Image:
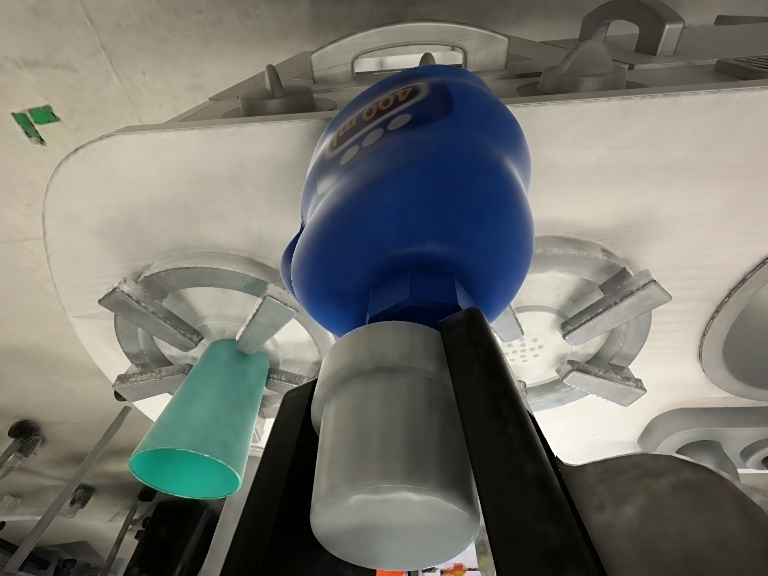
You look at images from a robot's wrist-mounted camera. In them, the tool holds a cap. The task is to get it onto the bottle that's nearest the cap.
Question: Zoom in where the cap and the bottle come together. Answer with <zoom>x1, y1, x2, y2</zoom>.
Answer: <zoom>160, 126, 610, 576</zoom>
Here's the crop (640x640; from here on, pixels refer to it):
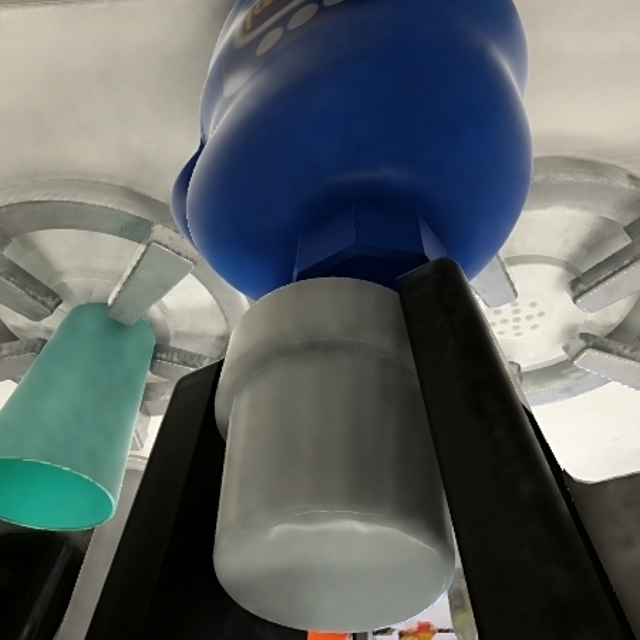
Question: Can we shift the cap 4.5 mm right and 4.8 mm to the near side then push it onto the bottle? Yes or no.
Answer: No. Swing the cap's back end 7° to the far side, pivoting on its leading end. Then make that move, and slide it straight on.
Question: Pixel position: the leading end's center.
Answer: [334, 361]
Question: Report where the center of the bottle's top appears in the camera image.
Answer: [371, 307]
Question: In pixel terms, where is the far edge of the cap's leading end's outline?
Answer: [338, 431]
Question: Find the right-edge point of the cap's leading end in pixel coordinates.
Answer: [442, 359]
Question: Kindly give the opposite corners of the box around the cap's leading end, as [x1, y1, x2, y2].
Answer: [228, 275, 442, 430]
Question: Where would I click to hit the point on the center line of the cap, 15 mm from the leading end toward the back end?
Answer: [333, 479]
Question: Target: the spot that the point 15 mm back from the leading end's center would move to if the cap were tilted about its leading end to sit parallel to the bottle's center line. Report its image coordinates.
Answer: [334, 490]
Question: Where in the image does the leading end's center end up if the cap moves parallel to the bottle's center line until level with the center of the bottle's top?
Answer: [334, 335]
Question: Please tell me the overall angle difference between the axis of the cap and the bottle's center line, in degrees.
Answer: 7
